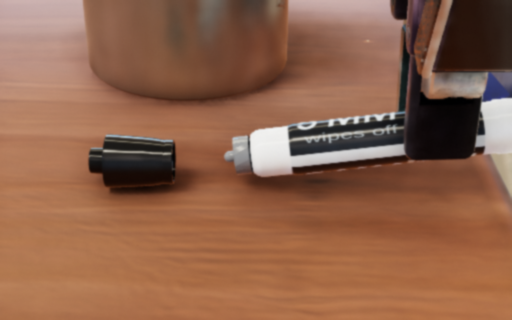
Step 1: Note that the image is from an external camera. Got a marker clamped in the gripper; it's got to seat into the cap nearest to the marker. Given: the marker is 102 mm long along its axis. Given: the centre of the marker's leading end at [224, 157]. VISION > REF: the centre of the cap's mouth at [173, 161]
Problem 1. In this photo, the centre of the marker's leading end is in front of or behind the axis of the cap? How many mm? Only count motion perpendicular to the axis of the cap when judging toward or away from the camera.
Can't tell exactly from this view: somewhere between 7 mm in front and 10 mm behind. I'd look again from closer, or from another side.
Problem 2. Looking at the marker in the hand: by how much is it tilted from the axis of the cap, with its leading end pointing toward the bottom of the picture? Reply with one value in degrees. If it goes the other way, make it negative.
7.2
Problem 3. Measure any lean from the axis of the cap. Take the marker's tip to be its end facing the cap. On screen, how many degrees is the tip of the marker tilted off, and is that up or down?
7.2°, down
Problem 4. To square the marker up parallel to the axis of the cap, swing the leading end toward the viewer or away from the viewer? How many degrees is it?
Toward, 5.8°
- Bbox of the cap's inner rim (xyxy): [172, 142, 175, 181]
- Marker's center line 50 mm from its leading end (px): [369, 141]
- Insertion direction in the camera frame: [-1.00, -0.02, -0.02]
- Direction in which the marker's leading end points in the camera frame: [-0.99, 0.11, 0.08]
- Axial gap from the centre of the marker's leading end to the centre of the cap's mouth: 17 mm
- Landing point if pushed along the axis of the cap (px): [173, 156]
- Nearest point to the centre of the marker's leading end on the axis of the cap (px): [224, 162]
